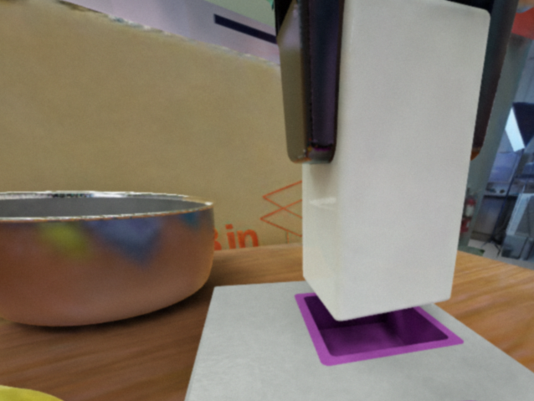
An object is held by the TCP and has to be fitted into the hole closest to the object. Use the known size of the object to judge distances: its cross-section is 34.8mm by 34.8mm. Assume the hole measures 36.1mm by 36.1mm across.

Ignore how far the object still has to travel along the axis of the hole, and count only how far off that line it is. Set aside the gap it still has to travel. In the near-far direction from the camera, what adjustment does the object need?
Move it nearer the camera.
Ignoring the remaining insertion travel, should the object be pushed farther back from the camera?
No.
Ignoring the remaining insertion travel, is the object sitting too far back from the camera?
Yes.
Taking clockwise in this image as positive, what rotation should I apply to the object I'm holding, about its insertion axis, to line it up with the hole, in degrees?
+3°
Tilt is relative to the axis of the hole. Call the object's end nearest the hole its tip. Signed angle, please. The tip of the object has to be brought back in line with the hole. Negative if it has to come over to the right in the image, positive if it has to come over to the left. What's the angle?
4°
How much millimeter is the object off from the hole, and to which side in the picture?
1.0 mm to the left
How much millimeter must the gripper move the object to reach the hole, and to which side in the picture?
1.0 mm to the right
